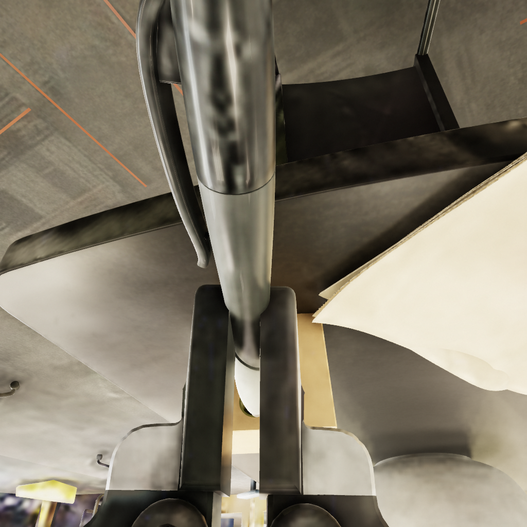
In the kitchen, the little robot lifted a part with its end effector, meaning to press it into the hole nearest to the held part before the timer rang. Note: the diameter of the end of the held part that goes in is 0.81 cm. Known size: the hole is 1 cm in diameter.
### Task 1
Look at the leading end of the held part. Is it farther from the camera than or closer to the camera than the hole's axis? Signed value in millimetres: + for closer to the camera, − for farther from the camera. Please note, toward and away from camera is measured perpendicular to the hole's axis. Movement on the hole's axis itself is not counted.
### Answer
+6
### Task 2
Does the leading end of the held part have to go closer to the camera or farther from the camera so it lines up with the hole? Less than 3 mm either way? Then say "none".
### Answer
Farther
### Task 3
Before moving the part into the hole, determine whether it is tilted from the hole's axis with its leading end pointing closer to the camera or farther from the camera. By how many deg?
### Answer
Farther, 3.2 degrees
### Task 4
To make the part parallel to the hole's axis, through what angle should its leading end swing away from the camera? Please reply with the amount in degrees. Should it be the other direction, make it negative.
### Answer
-3.2
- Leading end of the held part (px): (256, 411)
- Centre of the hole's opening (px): (254, 401)
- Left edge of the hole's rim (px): (241, 403)
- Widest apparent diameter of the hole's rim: 27 px
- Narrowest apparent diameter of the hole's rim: 26 px
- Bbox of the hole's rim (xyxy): [241, 388, 267, 415]
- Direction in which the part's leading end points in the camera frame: [0.01, 0.58, 0.82]
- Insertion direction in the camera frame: [0.02, 0.62, 0.78]
